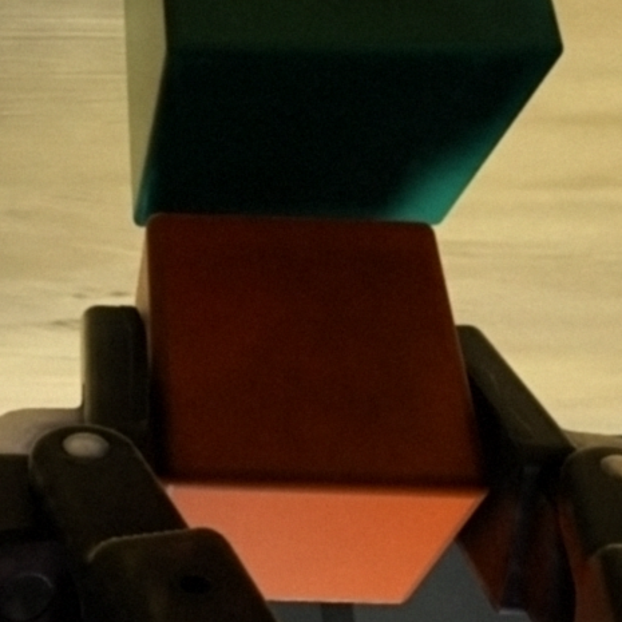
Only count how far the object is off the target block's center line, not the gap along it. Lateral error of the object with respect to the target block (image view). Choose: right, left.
Left
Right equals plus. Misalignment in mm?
-10 mm
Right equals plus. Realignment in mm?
10 mm
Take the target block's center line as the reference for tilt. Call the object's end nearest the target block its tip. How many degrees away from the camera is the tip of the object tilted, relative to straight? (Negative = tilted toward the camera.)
11°
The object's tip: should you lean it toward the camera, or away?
toward
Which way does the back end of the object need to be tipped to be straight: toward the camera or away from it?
The back end needs to be tipped away from the camera.
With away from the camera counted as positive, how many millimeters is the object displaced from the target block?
13 mm
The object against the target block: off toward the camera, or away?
away
